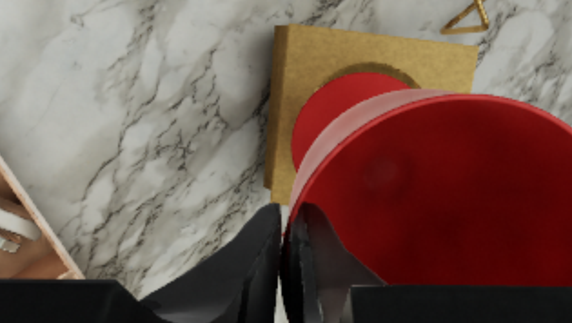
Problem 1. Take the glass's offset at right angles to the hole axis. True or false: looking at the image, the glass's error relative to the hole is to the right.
False
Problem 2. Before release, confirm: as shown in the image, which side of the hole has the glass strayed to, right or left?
Left
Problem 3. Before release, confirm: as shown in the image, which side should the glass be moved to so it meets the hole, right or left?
Right
